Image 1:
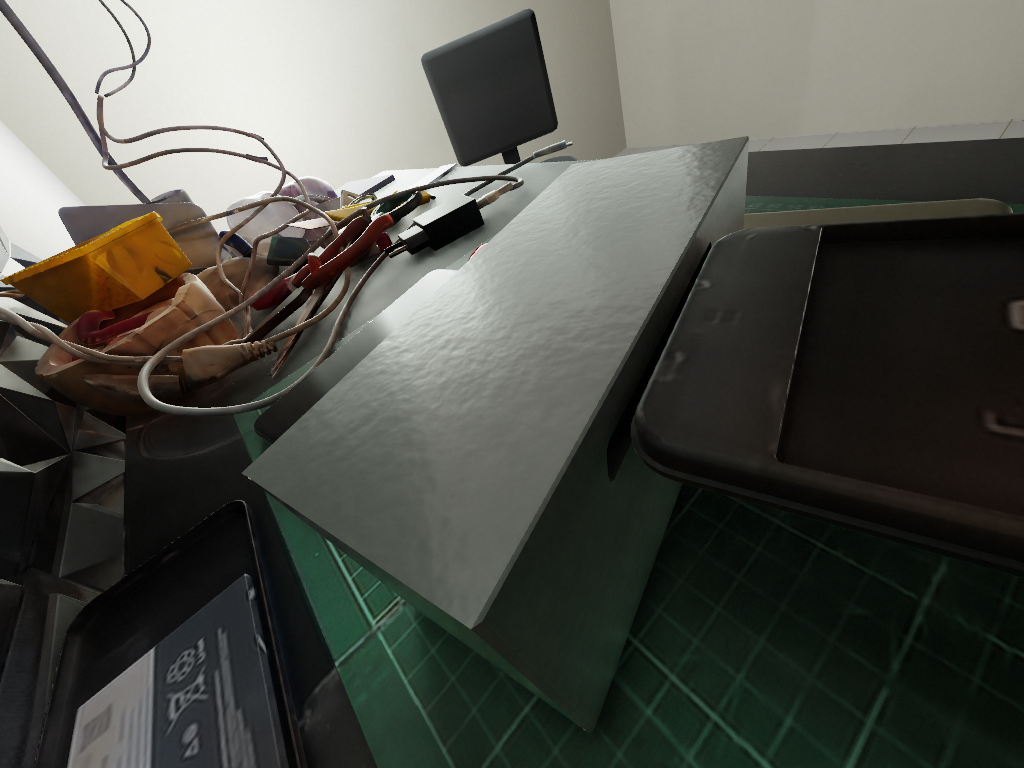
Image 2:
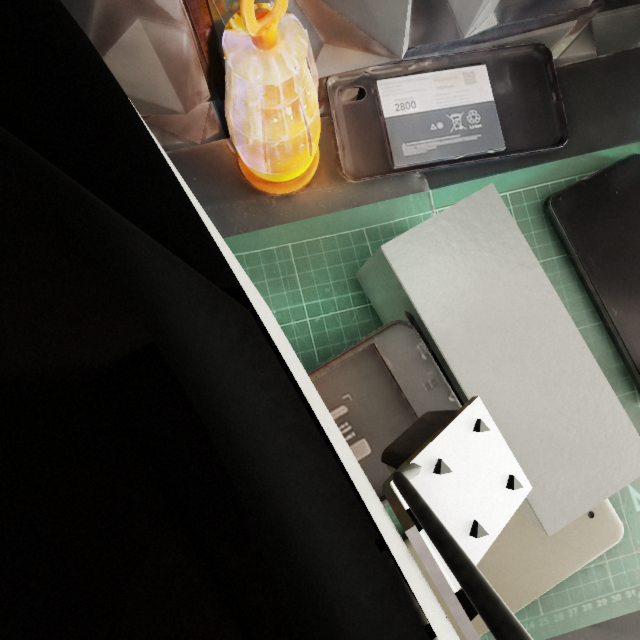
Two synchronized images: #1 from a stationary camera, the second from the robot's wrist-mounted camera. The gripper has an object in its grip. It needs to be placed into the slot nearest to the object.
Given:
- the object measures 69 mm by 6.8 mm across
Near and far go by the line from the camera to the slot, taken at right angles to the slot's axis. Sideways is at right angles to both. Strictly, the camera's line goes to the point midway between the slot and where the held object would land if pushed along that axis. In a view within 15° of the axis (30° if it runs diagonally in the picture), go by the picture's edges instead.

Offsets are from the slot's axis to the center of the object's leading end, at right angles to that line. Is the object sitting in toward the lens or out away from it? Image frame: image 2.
in
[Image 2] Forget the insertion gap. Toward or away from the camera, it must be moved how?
Away from the camera
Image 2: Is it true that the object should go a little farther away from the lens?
Yes
